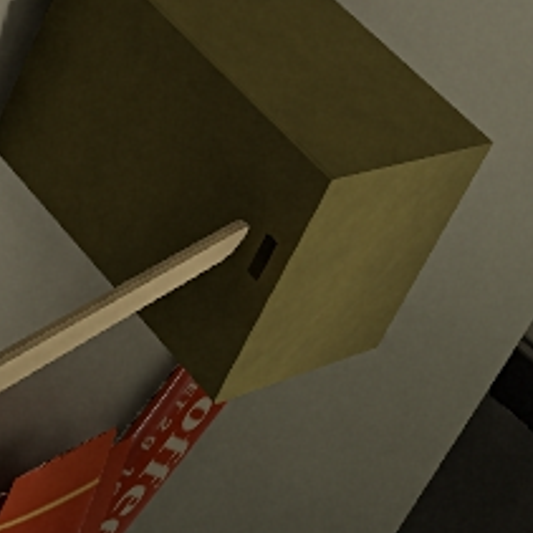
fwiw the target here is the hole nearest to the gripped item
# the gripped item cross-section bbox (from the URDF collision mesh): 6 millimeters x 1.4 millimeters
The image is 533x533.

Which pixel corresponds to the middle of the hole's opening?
[262, 257]
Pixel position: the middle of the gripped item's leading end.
[239, 234]
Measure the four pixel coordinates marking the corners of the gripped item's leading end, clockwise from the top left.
[245, 216], [253, 223], [232, 253], [224, 246]
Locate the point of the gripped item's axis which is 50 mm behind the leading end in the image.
[35, 351]
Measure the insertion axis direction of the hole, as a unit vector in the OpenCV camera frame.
[0.65, 0.01, 0.76]
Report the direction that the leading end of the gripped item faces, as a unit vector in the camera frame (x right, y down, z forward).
[0.40, -0.02, 0.92]
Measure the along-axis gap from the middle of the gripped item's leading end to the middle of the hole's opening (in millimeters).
2 mm
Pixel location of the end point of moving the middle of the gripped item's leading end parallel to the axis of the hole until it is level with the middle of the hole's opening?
[250, 232]
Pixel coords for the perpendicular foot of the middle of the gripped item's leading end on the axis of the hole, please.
[250, 260]
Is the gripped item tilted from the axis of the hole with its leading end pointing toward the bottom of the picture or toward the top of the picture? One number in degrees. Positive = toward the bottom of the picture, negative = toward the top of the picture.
-7
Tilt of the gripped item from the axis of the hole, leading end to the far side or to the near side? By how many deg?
far side, 16°
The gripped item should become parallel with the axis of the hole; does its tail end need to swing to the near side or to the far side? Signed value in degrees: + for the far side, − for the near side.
16
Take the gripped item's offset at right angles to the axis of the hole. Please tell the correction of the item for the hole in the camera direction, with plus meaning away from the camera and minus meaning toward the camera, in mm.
-1 mm
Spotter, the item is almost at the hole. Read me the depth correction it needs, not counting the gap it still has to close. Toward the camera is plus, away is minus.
+1 mm
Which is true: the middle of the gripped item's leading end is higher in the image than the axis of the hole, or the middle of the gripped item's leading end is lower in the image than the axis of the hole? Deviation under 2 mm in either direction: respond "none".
higher
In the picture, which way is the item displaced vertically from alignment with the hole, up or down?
Up
